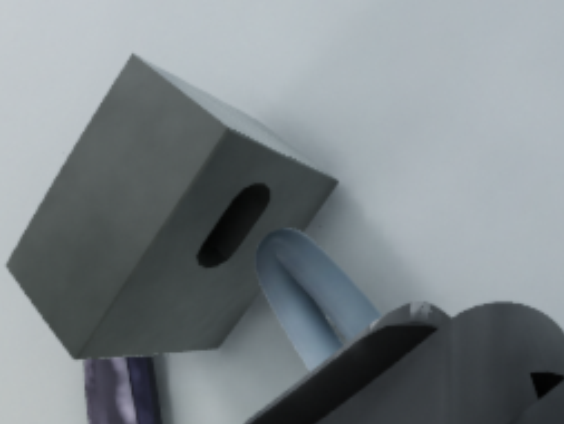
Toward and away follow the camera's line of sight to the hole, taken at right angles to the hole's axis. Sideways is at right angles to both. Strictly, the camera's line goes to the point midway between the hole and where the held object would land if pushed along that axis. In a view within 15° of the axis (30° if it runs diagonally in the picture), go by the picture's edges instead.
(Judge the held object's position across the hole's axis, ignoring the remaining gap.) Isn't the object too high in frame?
Yes
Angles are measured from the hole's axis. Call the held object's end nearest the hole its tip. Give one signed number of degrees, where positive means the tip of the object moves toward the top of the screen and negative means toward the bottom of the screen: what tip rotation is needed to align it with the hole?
-12
